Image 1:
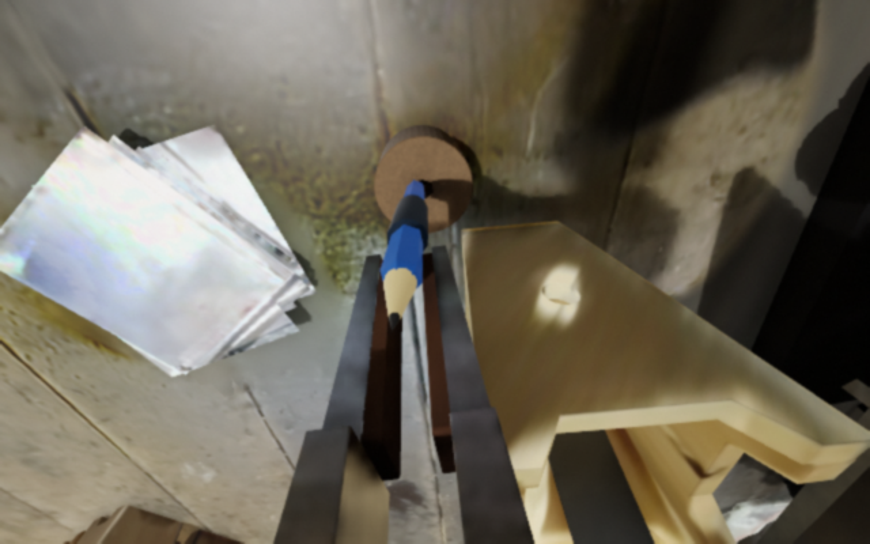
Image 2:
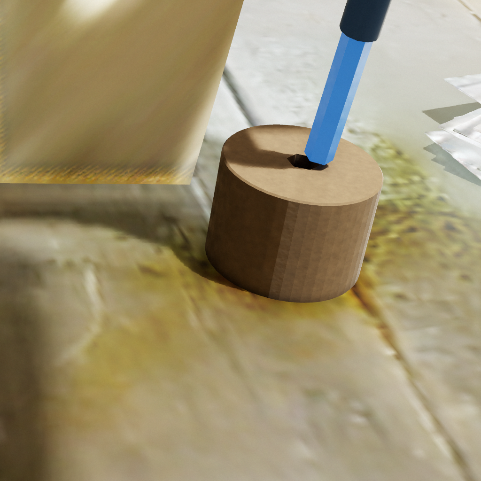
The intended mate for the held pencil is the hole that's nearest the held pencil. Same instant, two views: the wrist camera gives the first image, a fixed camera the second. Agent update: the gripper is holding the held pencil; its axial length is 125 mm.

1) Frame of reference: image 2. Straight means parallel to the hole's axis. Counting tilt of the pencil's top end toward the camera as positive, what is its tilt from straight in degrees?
7°
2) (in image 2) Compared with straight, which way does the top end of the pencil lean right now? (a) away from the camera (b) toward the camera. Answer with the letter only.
b
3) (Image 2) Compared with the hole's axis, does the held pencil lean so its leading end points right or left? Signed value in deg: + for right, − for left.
-4
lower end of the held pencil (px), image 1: [415, 189]
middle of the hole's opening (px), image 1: [423, 189]
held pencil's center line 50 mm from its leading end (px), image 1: [411, 213]
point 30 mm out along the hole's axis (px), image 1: [425, 211]
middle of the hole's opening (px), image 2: [303, 161]
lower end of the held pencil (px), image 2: [318, 155]
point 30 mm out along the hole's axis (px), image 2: [322, 73]
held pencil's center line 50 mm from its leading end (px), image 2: [364, 16]
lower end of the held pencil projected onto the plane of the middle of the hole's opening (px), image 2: [316, 163]
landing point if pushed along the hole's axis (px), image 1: [415, 187]
